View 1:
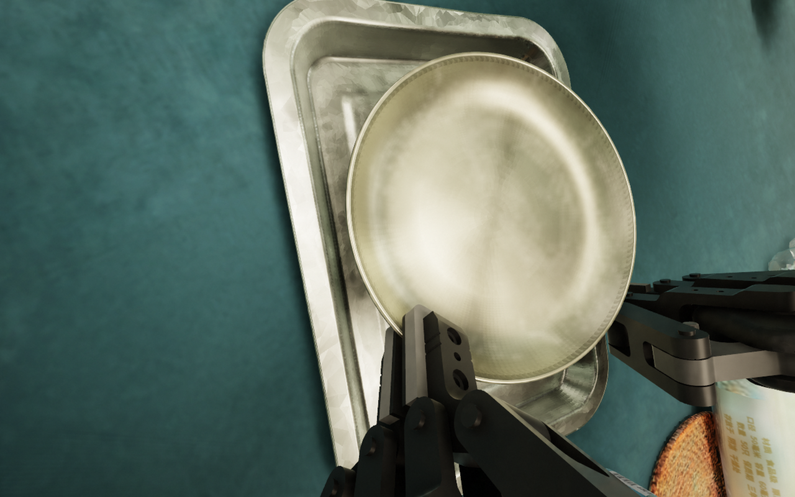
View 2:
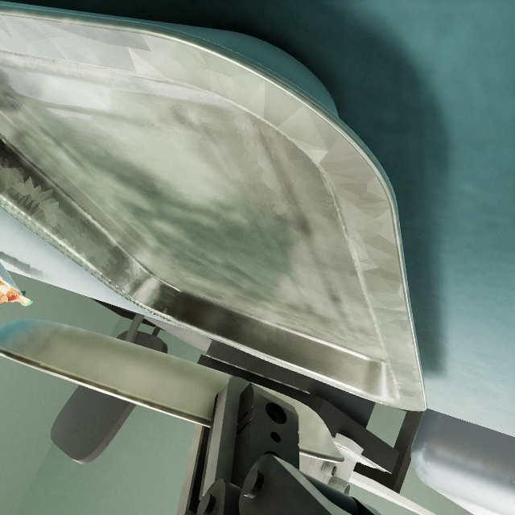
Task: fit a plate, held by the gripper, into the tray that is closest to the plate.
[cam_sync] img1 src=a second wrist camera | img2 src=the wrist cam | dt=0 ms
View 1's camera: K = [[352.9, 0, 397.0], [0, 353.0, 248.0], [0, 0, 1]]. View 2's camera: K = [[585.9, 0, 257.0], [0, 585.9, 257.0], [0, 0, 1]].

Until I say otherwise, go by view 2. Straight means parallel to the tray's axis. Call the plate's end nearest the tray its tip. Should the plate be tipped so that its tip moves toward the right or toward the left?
Its tip should move toward the right.
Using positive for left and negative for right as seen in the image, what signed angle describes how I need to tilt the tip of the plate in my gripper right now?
-8°
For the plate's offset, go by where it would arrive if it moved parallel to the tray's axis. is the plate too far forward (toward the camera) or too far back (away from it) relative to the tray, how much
too far back, 6.5 mm
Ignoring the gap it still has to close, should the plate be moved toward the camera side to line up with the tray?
Yes
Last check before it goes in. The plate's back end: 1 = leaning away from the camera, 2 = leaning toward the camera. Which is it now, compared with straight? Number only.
1
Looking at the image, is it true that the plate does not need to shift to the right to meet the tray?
Yes
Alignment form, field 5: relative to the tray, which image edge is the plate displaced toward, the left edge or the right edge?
Right edge
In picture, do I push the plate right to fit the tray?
No
